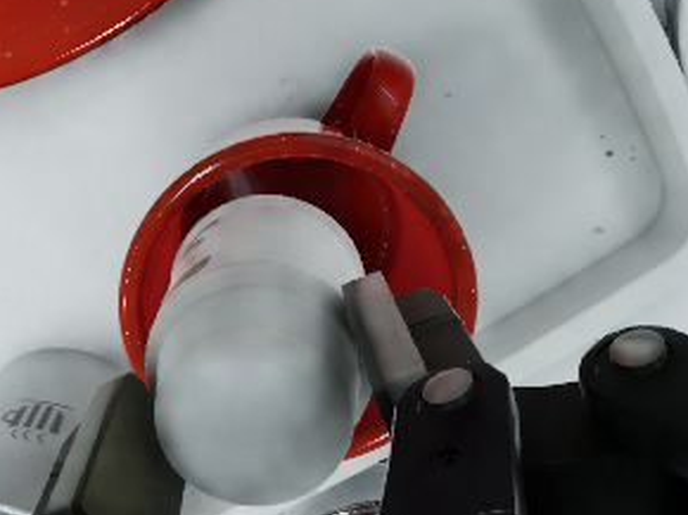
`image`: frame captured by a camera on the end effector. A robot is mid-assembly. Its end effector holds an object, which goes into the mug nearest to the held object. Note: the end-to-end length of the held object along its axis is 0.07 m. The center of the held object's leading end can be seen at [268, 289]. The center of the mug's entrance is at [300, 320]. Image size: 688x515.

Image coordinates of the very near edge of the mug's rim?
[291, 154]

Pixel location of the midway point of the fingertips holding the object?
[261, 374]

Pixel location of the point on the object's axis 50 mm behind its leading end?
[258, 376]

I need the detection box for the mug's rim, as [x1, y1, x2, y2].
[136, 155, 462, 457]

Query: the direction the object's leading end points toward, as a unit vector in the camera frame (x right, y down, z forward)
[0.04, -0.37, 0.93]

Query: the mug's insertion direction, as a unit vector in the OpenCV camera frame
[0.01, -0.43, 0.90]

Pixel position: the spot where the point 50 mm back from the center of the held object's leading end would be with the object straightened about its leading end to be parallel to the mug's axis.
[267, 393]

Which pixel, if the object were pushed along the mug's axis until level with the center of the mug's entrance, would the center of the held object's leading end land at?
[268, 281]

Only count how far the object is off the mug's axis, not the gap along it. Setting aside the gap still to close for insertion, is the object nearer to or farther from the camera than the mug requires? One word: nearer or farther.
nearer

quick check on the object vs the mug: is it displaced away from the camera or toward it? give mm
toward the camera, 10.7 mm

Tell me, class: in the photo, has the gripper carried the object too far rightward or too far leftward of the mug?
It has carried it too far leftward.

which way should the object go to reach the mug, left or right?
right

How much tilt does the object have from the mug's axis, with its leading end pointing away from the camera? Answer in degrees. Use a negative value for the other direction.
4

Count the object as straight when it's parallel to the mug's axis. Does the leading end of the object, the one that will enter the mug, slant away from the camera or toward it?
away
